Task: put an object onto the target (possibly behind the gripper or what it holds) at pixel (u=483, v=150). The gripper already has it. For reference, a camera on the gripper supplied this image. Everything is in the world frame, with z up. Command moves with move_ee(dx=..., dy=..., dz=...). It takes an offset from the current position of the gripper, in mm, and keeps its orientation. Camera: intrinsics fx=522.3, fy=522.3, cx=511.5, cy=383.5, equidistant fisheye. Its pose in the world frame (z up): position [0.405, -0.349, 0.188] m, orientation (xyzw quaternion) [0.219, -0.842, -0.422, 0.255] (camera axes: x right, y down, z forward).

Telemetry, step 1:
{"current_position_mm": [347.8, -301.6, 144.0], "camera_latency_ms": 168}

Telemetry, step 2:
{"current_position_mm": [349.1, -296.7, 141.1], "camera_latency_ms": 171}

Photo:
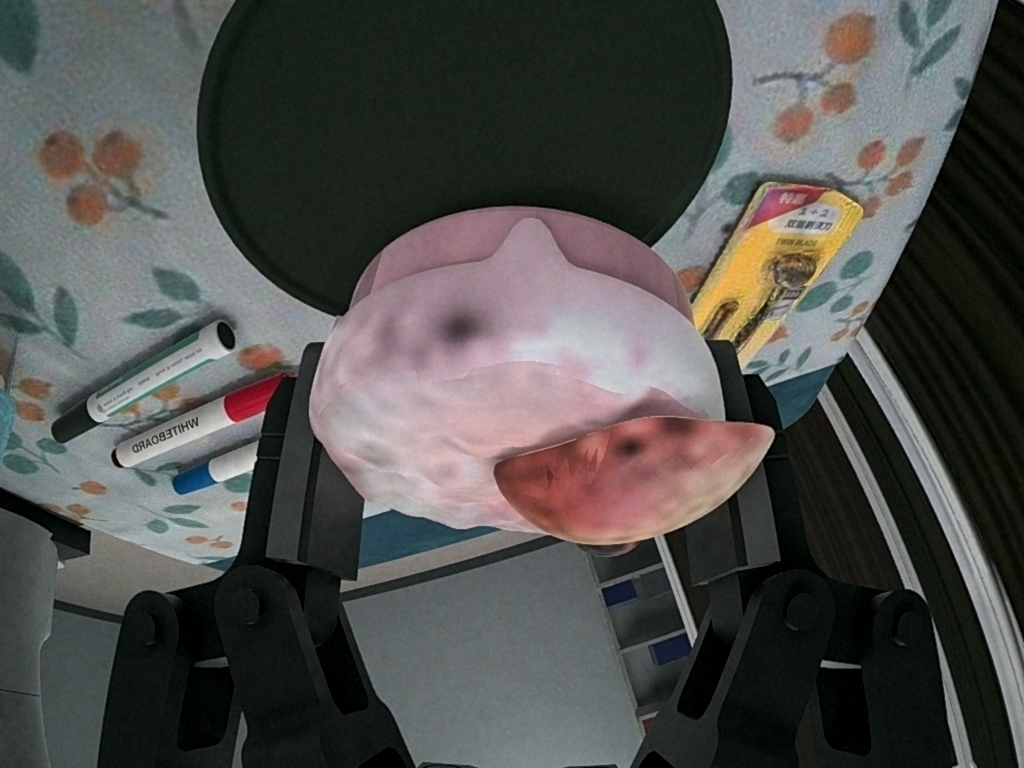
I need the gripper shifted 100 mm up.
move_ee(dx=0.0, dy=0.0, dz=100.0)
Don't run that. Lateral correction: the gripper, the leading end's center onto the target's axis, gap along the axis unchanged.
move_ee(dx=22.5, dy=-23.9, dz=0.0)
